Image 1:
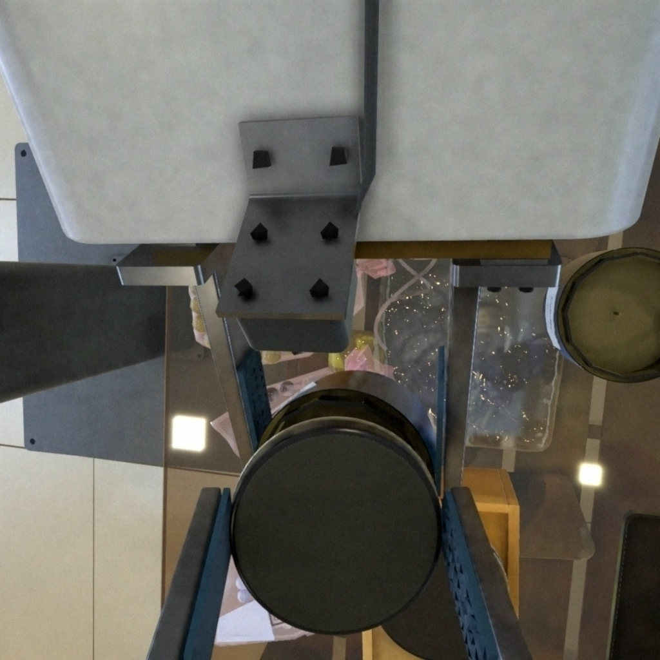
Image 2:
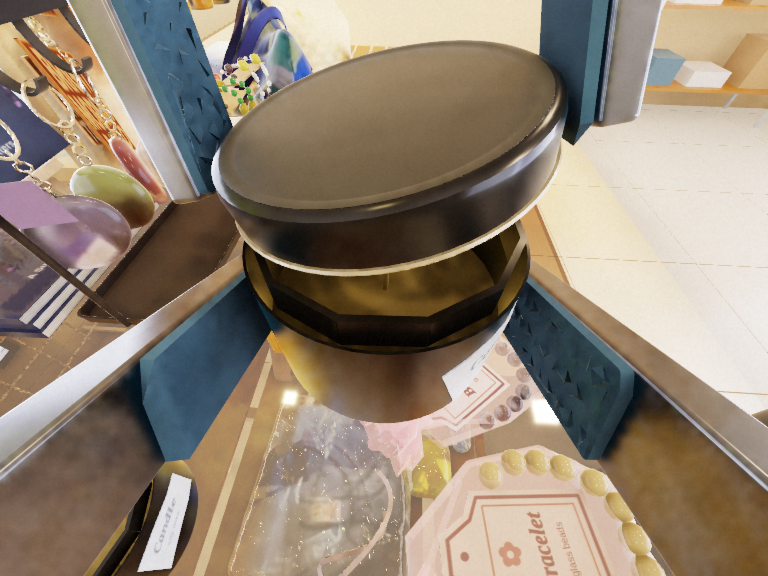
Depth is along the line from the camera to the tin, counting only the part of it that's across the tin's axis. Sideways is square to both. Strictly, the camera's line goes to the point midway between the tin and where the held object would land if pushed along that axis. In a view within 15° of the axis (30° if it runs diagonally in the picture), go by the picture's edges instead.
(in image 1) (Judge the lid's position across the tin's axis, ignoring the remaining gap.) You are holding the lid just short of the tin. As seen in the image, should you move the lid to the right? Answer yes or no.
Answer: No

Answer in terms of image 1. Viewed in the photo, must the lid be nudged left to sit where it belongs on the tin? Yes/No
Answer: Yes

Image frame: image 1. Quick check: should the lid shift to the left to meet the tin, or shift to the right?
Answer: It should shift to the left.

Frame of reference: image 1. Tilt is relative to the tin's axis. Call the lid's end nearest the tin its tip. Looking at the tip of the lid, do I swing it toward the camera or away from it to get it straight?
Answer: Toward

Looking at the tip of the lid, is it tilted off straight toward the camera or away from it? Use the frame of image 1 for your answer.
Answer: Away

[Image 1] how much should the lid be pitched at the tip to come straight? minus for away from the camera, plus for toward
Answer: +6.6°

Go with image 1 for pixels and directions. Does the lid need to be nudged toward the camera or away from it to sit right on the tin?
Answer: Toward it

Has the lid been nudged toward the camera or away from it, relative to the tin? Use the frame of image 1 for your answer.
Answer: Away from it

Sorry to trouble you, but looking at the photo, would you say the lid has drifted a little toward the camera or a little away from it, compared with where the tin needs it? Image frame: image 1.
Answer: away

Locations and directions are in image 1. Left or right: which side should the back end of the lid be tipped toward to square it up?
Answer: Left

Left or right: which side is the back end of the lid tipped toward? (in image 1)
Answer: Right

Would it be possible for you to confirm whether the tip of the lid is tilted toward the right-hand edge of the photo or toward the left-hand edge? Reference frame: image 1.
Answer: It is tilted toward the left-hand edge.
